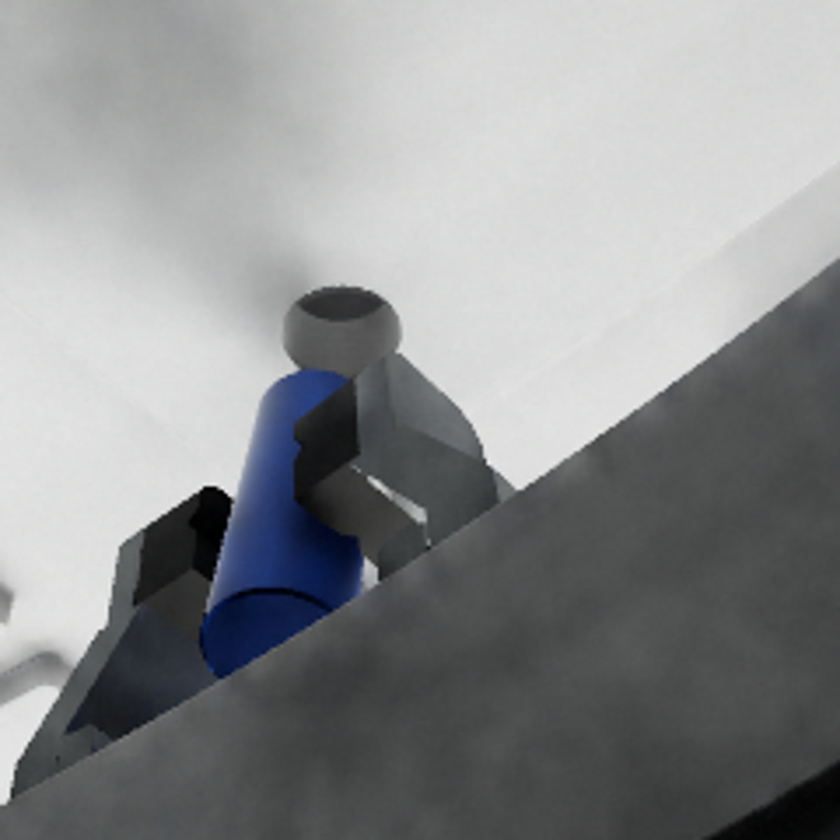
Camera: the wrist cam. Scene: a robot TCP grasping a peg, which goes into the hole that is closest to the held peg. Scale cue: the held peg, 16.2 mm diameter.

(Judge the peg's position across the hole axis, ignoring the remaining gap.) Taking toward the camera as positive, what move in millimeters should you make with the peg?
6.4 mm

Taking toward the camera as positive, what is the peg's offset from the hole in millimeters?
-6.4 mm

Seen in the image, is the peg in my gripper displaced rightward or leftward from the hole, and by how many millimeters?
Leftward, 3.5 mm

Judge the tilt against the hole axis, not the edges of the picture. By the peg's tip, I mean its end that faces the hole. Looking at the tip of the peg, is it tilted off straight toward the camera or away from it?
Away

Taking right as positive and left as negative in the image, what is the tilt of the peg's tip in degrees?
4.6°

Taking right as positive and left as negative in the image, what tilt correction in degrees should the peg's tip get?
-4.6°
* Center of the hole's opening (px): (341, 334)
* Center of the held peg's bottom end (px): (316, 420)
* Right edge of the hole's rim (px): (401, 333)
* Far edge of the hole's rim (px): (341, 380)
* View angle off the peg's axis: 30.4°
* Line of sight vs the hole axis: 38.7°
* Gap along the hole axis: 10.8 mm
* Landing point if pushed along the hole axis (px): (316, 369)
